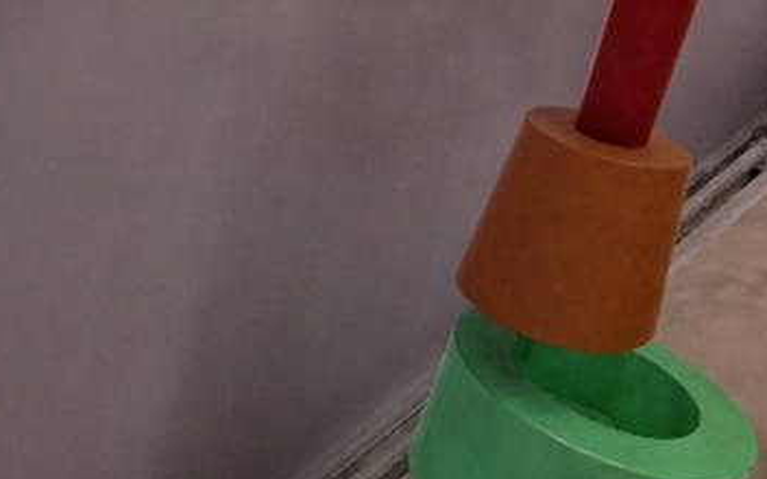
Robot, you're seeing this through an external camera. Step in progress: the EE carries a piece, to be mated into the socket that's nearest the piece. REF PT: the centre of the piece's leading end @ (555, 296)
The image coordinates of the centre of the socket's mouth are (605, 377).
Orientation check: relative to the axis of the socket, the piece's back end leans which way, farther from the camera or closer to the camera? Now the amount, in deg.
5.1° closer
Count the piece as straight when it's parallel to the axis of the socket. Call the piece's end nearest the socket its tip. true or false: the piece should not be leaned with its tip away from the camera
true
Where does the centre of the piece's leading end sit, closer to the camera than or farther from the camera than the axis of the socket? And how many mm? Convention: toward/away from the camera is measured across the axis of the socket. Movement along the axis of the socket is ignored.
16 mm closer
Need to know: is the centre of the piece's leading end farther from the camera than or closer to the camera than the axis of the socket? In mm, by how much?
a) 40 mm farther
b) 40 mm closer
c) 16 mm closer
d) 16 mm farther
c
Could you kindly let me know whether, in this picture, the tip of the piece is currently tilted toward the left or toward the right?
The tip is tilted toward the right.
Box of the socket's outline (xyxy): [511, 325, 700, 439]
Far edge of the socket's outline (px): (616, 343)
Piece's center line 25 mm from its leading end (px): (579, 223)
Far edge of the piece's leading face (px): (574, 262)
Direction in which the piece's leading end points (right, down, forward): [-0.21, 0.84, 0.51]
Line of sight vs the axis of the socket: 66.6°
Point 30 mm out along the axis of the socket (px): (642, 299)
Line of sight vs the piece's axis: 65.5°
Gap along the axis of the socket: 25 mm
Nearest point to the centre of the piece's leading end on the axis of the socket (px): (636, 313)
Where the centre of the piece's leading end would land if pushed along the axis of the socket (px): (526, 363)
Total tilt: 6.6°
